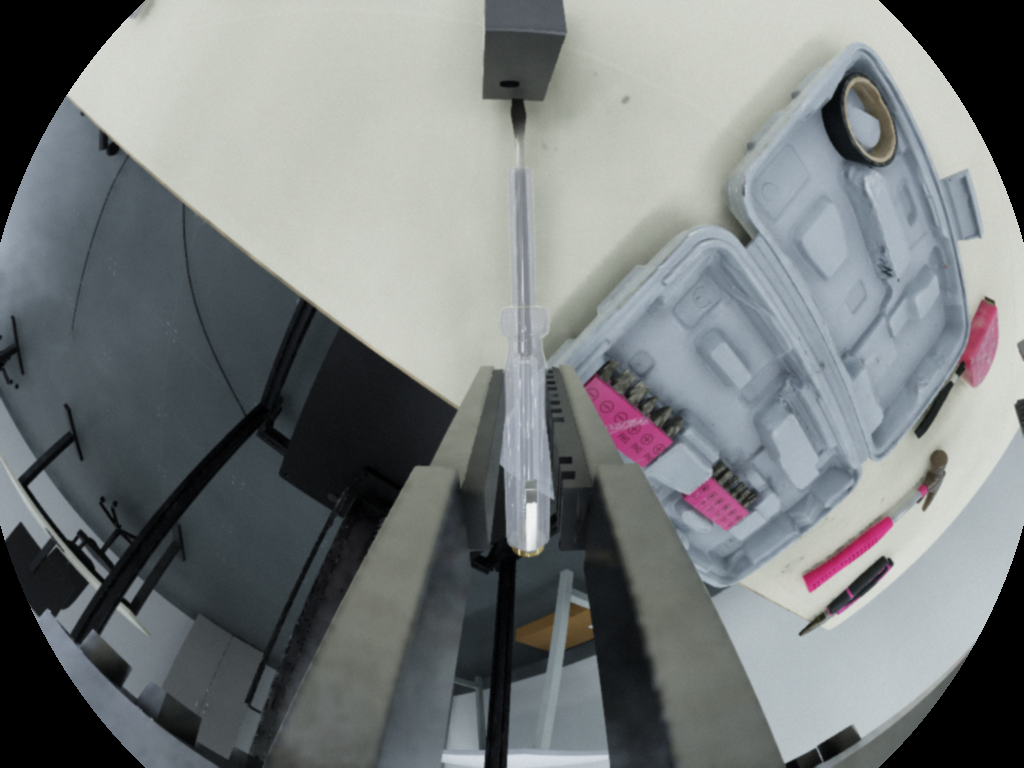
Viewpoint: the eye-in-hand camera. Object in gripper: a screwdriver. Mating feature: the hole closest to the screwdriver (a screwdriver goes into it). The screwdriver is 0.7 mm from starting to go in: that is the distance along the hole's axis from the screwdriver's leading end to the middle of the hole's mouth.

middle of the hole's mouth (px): (509, 84)
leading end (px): (517, 99)
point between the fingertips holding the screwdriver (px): (526, 388)
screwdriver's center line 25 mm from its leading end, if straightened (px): (519, 175)
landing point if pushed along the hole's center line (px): (517, 97)
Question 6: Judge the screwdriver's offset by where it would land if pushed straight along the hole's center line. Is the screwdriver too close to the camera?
No.
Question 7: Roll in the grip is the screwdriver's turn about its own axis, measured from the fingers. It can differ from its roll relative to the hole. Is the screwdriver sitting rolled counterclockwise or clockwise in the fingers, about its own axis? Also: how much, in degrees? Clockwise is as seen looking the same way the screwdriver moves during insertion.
8° clockwise
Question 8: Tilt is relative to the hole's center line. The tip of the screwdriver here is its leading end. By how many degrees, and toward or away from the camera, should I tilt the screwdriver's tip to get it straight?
2 degrees, away from the camera.
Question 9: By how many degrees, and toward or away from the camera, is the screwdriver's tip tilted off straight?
2 degrees, toward the camera.
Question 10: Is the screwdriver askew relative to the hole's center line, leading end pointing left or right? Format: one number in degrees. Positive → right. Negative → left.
0
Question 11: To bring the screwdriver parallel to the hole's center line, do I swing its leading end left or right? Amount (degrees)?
0°
